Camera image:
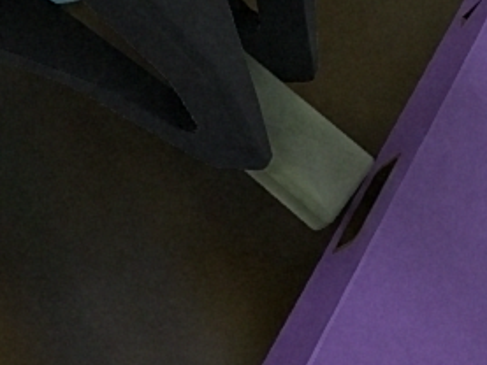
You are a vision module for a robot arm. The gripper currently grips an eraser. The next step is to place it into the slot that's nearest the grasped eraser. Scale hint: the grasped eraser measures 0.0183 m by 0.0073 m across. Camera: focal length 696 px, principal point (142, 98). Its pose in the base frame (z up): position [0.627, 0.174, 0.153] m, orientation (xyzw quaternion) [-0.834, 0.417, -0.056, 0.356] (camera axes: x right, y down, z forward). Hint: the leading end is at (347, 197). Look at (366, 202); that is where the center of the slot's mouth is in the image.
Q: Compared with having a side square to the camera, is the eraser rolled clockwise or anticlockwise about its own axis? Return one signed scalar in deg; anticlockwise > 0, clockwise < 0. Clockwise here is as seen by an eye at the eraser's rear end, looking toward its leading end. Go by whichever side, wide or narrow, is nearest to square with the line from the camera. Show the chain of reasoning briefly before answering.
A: Across its leading end, its midline runs from (323, 230) to (370, 165)
Square to the camera, that would run from (316, 231) to (379, 162)
So it's rolled about 32° anticlockwise
So: 32

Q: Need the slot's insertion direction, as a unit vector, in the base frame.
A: [0.10, -0.89, -0.45]

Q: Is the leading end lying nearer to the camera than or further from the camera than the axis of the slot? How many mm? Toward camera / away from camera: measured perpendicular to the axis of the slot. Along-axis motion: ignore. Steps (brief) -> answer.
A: Leading end at (347, 197), slot at (366, 202)
Gap along the axis ≈ 3.1 mm
Pushed straight in, it lands at (361, 206)
Its miss has a component of 2.4 px further from the camera
Scale that way ≈ 1.19 px/mm
Offset = 2.4 / 1.19 = 2.0 mm
So: Further, 2.0 mm

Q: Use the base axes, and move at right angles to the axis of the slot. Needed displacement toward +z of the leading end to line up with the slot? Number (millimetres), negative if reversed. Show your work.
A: Move toward the bottom of the picture ≈ -1.2 mm, along [-0.88, 0.13, -0.45]
Move further from the camera ≈ -2.0 mm, along [0.46, 0.44, -0.77]
z: -1.2 × -0.45 + -2.0 × -0.77 = 2.1 mm
So: 2.1

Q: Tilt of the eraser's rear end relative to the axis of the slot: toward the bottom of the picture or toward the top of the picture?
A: Up

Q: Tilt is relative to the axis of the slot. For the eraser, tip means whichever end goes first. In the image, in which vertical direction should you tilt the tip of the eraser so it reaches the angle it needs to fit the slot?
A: Up

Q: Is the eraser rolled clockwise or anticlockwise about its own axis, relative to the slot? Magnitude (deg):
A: 0°

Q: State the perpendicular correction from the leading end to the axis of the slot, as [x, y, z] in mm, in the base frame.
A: [0.1, -1.0, 2.1]

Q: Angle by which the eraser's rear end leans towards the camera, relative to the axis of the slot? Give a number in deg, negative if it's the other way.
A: -2
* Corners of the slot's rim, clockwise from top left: (376, 172), (399, 155), (355, 237), (333, 250)
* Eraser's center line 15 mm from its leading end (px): (288, 146)
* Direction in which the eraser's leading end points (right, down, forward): [0.75, 0.65, -0.15]
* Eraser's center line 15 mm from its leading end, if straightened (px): (284, 152)
